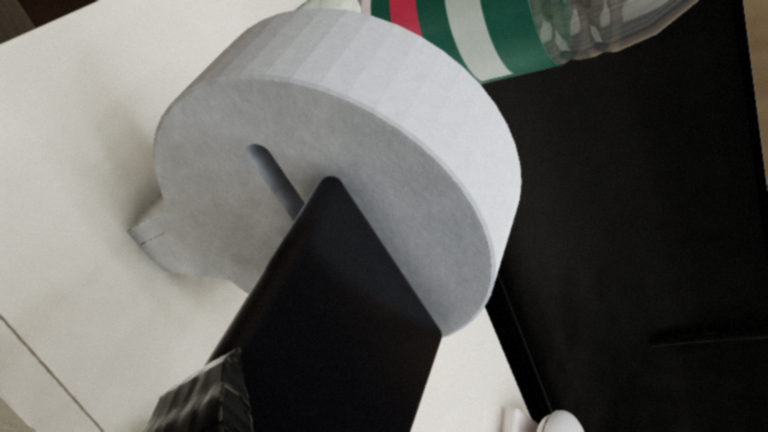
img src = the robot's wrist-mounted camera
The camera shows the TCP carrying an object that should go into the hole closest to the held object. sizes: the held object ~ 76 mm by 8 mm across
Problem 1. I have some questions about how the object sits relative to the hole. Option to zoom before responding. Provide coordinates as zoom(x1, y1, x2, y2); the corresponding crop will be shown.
zoom(150, 12, 570, 432)
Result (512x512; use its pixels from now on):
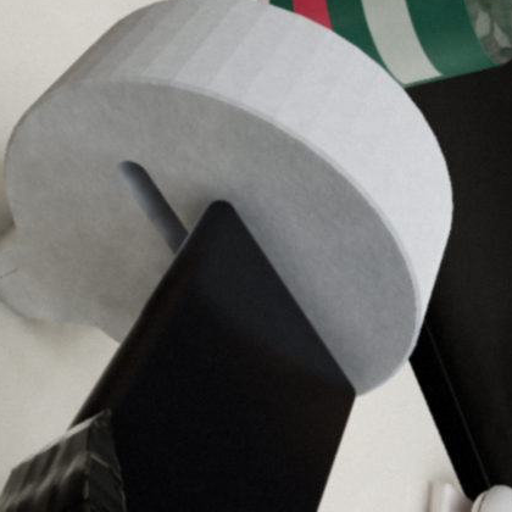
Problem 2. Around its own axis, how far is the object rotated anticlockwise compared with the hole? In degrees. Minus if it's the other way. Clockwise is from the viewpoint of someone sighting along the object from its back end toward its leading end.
2
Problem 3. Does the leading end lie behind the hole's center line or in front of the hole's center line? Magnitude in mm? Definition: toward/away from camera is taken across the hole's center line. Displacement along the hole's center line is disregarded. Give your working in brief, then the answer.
Leading end at [291, 302], hole at [200, 271]
Gap along the axis ≈ 2.2 mm
Pushed straight in, it lands at [294, 296]
Its miss has a component of 21.8 px toward the viewer
Scale that way ≈ 2.2 px/mm
Offset = 21.8 / 2.2 = 9.9 mm
Answer: In front, 9.9 mm
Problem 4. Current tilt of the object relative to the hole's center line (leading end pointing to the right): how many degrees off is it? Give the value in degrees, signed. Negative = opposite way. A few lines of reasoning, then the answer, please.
Leading end at [291, 302]
50 mm back along its center line: [217, 466]
If it were straight, that would be at [214, 466]
The difference has a component of 1.8 px to the right
At about 4.51 px/mm, that's 1.8 / 4.51 = 0.4 mm
Its back end leans asin(0.4 / 50) = 0° that way
Answer: 0
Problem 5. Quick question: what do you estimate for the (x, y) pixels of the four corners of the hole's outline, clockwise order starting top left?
[110, 164], [137, 158], [276, 361], [251, 362]
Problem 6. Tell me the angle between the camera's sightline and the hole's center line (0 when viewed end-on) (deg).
54°
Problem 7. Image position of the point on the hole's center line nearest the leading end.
[197, 277]
